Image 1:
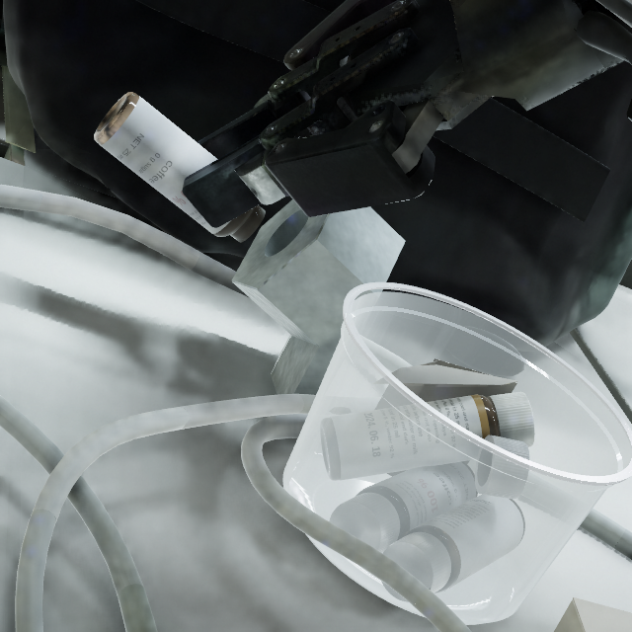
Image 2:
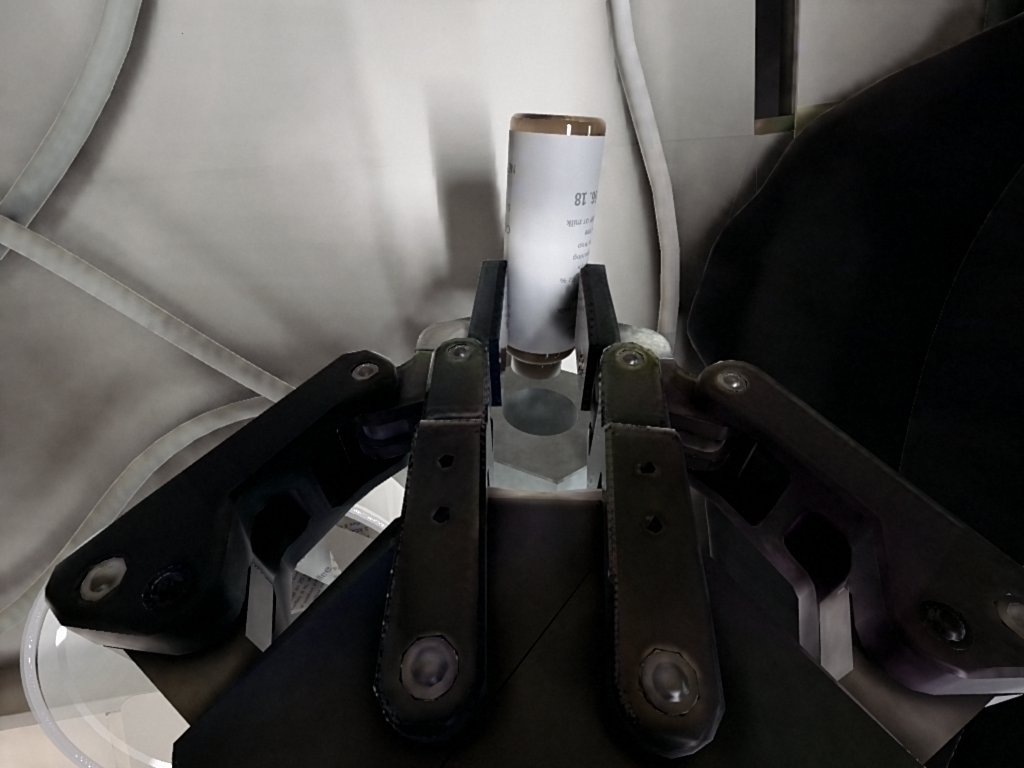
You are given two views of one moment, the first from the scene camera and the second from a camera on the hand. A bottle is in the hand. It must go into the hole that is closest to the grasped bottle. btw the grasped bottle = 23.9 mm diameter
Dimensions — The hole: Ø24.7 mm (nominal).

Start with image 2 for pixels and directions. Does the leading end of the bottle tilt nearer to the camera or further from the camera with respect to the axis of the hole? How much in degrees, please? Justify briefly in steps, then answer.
If it were straight, the bottle would be seen about 57° from end-on
It's seen about 62° from end-on
Its rear end leans 62 - 57 = 5° further from the camera, so its leading end points nearer to the camera
Answer: nearer, 5 degrees

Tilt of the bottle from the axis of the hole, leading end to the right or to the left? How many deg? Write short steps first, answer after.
Leading end at (536, 367)
50 mm back along its center line: (551, 202)
If it were straight, that would be at (552, 205)
The difference has a component of 2.0 px to the left
At about 3.81 px/mm, that's 2.0 / 3.81 = 0.5 mm
Its rear end leans asin(0.5 / 50) = 1° that way, so its leading end points to the right
Answer: right, 1 degree

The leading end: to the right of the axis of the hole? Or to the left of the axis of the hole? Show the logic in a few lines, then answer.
Leading end at (536, 367), hole at (540, 410)
Gap along the axis ≈ 11.8 mm
Pushed straight in, it lands at (533, 396)
Its miss has a component of 8.5 px to the left
Scale that way ≈ 3.03 px/mm
Offset = 8.5 / 3.03 = 2.8 mm
Answer: left

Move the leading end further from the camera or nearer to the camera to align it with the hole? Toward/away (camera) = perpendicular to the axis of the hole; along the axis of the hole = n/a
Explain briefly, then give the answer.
Image 2: leading end at (536, 367), hole at (540, 410)
Image 1: leading end at (251, 226), hole at (286, 232)
Let g be the gap along the axis, d the offset away from image 2's camera, and s the offset to the right in image 2
s ≈ -2.8 mm
In image 2 it looks 13.7 mm out along the axis: 0.79 g + 0.62 d + 0.01 s = 13.7
In image 1 it looks 7.5 mm across the axis (down is positive): 0.85 d - 0.53 s = 7.5
Solving: g = 11.8 mm, d = 7.1 mm
Answer: nearer
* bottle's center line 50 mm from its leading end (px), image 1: (152, 147)
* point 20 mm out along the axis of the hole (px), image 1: (250, 199)
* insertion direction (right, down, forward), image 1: [0.69, 0.63, 0.36]
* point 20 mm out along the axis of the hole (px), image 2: (546, 357)
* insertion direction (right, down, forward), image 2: [-0.06, 0.82, 0.57]
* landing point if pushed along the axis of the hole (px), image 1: (273, 245)

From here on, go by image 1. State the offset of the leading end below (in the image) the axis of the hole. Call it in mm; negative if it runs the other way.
7.5

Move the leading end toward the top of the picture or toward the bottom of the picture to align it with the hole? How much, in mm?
up, 7.5 mm

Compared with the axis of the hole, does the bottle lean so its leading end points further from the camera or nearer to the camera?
nearer

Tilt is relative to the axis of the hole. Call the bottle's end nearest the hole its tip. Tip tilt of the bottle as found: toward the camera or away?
As found, the tip is tilted 2° toward the camera.
